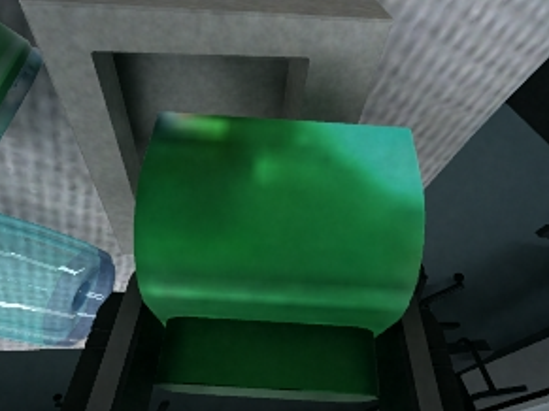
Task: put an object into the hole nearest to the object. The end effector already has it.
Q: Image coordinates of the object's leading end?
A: [277, 194]
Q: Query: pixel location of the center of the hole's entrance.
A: [210, 142]
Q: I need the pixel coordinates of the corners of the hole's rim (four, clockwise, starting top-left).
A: [89, 50], [310, 57], [283, 198], [135, 205]
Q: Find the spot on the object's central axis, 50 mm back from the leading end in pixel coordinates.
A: [269, 360]
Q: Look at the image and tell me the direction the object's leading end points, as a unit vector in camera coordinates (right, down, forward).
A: [0.05, -0.86, 0.51]
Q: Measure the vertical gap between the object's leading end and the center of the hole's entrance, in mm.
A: 28.6 mm
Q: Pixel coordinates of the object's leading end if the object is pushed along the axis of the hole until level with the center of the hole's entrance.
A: [264, 138]
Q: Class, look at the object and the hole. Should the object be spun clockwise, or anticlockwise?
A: clockwise
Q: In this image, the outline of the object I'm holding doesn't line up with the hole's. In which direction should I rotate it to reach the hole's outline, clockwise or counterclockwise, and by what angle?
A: Clockwise, 4°.
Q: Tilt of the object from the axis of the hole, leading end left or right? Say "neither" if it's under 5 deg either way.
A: right
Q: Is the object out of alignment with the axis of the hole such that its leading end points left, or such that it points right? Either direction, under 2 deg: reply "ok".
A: right
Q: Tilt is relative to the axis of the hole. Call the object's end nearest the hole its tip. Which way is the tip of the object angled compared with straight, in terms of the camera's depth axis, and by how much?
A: Toward the camera, 7°
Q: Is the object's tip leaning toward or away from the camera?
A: It's leaning toward the camera.
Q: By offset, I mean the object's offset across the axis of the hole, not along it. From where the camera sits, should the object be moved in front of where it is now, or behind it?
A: in front
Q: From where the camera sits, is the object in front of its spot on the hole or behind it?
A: behind
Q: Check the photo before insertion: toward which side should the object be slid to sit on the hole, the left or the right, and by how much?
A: The left, 19.9 mm
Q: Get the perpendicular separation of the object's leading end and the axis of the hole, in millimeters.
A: 20.0 mm
